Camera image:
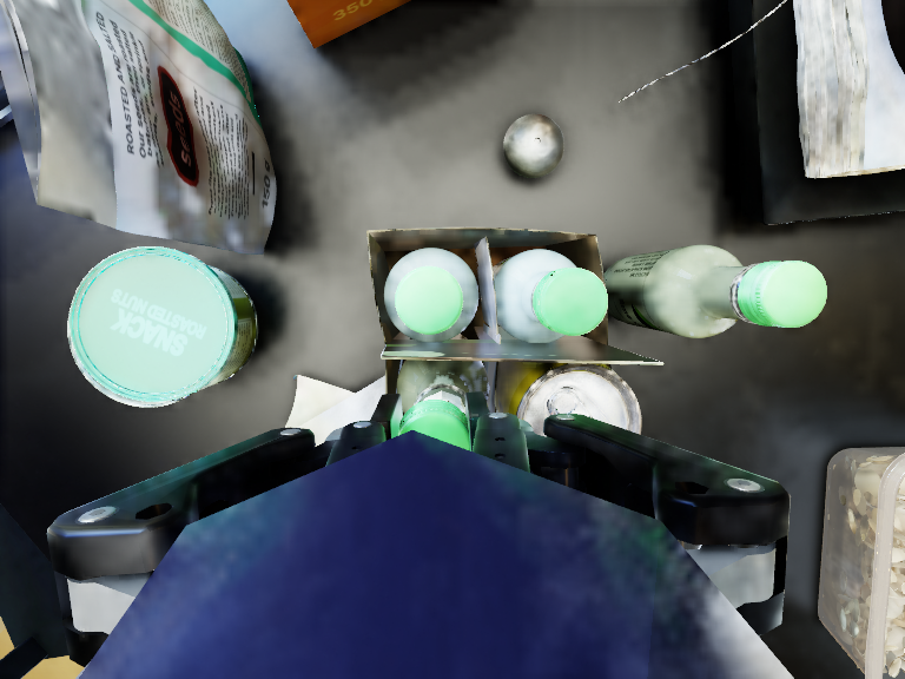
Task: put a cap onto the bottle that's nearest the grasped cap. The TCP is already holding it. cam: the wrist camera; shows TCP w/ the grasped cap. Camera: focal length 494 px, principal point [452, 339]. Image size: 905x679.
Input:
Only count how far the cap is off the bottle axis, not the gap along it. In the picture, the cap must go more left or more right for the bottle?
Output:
More right
